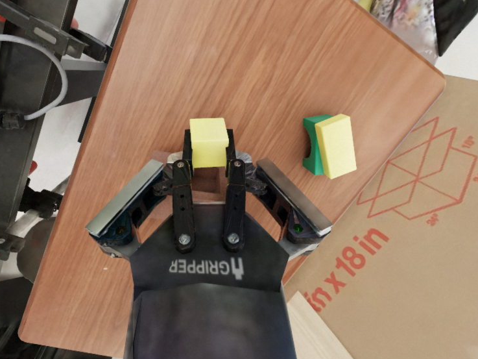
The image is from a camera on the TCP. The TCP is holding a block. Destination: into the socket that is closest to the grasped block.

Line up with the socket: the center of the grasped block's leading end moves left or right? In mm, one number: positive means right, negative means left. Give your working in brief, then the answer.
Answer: Leading end at (208, 155), socket at (203, 178)
Gap along the axis ≈ 22.4 mm
Pushed straight in, it lands at (203, 172)
Its miss has a component of 1.7 px left
Scale that way ≈ 1.07 px/mm
Offset = 1.7 / 1.07 = 1.6 mm
Final answer: 1.6
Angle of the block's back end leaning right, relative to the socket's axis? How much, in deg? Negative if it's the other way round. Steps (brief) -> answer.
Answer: Leading end at (208, 155)
20 mm back along its center line: (208, 137)
If it were straight, that would be at (213, 137)
The difference has a component of 4.6 px left
At about 1.22 px/mm, that's 4.6 / 1.22 = 3.8 mm
Its back end leans asin(3.8 / 20) = 11° that way, so its leading end points right
Final answer: -11
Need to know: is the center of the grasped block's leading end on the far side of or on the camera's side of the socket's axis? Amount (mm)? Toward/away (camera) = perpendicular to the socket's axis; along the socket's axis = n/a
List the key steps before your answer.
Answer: Leading end at (208, 155), socket at (203, 178)
Gap along the axis ≈ 22.4 mm
Pushed straight in, it lands at (203, 172)
Its miss has a component of 5.3 px away from the camera
Scale that way ≈ 0.77 px/mm
Offset = 5.3 / 0.77 = 6.9 mm
Final answer: Far side, 6.9 mm
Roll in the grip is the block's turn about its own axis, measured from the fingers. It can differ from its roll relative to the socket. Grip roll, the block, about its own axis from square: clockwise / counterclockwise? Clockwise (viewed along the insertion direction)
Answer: Counterclockwise
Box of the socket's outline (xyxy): [185, 163, 220, 194]
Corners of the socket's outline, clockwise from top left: (187, 163), (218, 168), (220, 194), (185, 189)
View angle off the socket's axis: 44 degrees
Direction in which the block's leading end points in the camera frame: [-0.03, 0.69, 0.72]
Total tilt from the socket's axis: 12 degrees
